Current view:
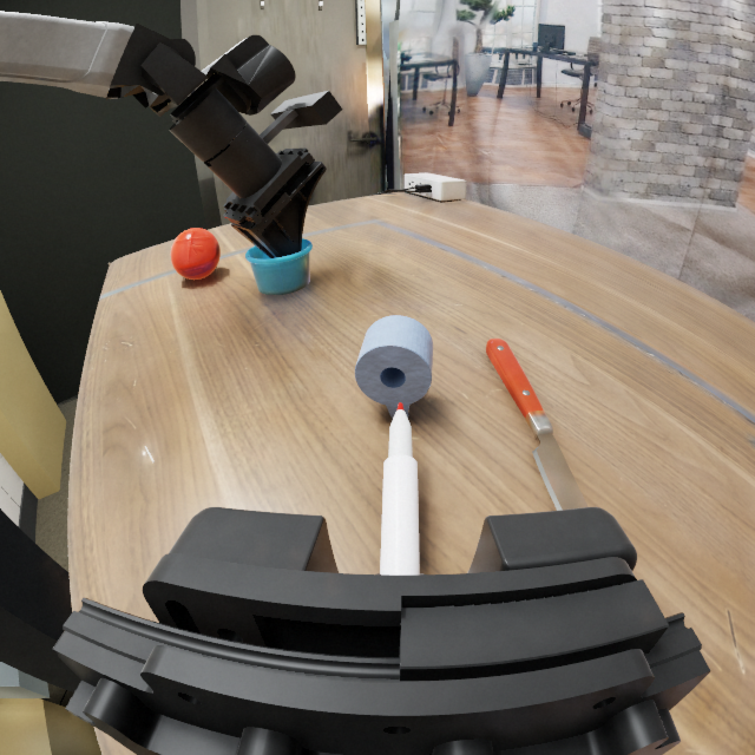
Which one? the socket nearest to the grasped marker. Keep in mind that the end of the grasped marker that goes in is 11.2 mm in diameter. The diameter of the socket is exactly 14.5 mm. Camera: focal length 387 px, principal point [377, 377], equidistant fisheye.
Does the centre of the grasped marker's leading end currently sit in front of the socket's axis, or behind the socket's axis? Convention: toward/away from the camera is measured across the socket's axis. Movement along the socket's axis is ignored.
Behind

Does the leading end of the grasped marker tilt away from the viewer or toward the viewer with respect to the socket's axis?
Toward

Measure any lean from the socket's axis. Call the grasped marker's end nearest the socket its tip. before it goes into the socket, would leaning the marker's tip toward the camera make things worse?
yes

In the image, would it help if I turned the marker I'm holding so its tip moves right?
Yes

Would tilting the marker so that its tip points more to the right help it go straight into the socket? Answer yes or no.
yes

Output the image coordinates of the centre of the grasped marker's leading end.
[400, 402]

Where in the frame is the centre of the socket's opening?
[392, 377]

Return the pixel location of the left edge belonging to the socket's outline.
[380, 375]

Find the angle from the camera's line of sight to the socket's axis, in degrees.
38

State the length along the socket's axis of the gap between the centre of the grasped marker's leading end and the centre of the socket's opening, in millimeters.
17

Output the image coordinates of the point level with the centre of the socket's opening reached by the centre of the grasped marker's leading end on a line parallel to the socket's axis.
[403, 382]

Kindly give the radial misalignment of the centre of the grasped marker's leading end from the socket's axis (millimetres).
7
